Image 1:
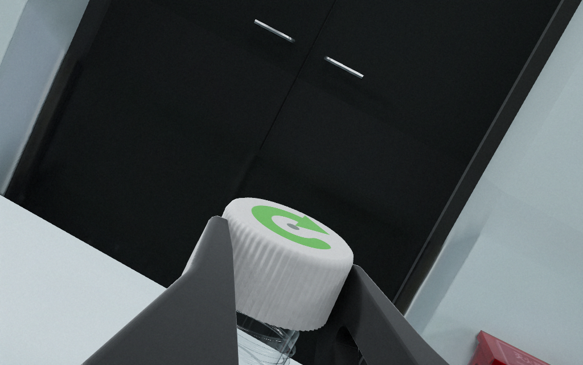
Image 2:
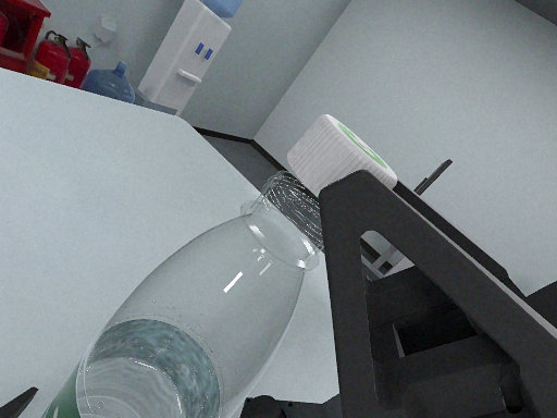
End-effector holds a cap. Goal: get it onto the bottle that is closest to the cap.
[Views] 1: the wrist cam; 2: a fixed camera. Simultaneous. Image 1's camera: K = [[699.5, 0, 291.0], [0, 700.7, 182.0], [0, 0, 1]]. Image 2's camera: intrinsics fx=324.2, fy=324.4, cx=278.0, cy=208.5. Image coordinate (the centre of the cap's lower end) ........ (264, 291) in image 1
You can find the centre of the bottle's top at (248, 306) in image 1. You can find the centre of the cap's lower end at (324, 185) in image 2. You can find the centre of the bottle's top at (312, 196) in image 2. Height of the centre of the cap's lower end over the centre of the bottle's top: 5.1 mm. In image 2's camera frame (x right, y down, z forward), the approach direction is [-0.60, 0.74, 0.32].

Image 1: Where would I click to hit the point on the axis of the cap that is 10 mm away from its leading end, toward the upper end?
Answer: (281, 253)
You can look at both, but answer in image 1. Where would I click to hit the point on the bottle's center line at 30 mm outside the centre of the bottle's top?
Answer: (307, 193)
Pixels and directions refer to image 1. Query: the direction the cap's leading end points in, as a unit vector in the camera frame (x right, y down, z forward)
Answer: [-0.39, 0.89, 0.22]
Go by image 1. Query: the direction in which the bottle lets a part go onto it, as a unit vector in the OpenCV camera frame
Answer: [-0.45, 0.87, 0.17]
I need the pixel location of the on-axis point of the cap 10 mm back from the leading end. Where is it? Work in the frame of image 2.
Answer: (346, 162)
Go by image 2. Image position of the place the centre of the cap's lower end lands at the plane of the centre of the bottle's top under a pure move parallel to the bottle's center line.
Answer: (314, 197)
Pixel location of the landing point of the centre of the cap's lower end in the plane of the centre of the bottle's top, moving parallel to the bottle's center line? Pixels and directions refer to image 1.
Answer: (254, 310)
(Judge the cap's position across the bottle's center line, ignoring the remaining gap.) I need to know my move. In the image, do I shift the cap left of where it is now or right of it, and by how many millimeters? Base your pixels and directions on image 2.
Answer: Left of it, 0.7 mm
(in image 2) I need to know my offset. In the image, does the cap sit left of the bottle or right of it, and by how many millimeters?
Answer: Right of it, 0.7 mm
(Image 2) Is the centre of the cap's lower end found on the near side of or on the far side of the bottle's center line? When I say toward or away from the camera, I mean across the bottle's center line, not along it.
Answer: far side
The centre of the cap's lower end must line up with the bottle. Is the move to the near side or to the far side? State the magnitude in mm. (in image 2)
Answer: near side, 1.5 mm
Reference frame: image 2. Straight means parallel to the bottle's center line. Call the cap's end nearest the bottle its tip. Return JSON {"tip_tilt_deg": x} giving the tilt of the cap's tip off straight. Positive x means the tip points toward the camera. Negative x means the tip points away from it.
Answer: {"tip_tilt_deg": -4}
